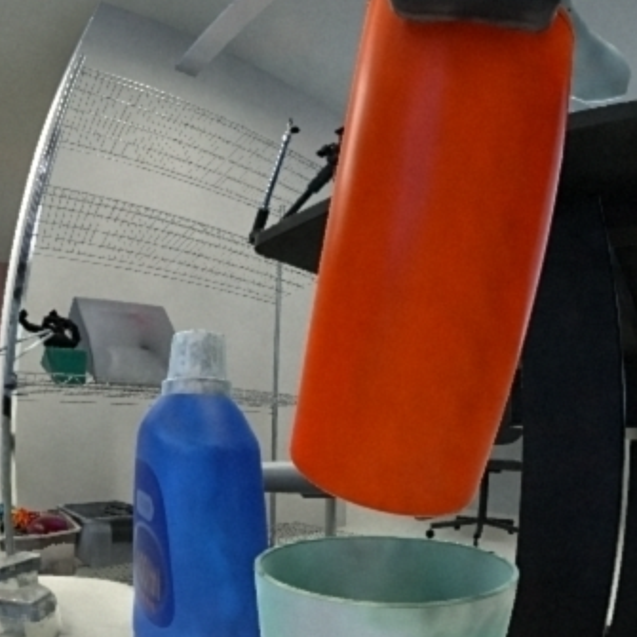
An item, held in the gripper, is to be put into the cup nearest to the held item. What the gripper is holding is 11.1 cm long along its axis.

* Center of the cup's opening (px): (387, 560)
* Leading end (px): (383, 469)
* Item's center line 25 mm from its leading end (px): (416, 331)
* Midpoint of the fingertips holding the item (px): (474, 76)
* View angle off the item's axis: 67 degrees
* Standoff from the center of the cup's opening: 16.3 mm
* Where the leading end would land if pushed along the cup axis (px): (379, 558)
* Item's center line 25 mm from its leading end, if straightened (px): (384, 331)

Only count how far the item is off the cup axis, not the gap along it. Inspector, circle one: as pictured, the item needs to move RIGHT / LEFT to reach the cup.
Right

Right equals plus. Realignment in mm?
1.4 mm

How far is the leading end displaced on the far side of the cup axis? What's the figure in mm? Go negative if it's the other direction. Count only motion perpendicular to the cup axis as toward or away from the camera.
1.8

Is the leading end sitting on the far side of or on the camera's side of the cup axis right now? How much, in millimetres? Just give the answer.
1.8 mm to the far side

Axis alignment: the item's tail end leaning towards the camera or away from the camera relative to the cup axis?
Towards

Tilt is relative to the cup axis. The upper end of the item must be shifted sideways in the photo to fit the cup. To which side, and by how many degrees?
Left, 12°

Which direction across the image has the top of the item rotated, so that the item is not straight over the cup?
Right
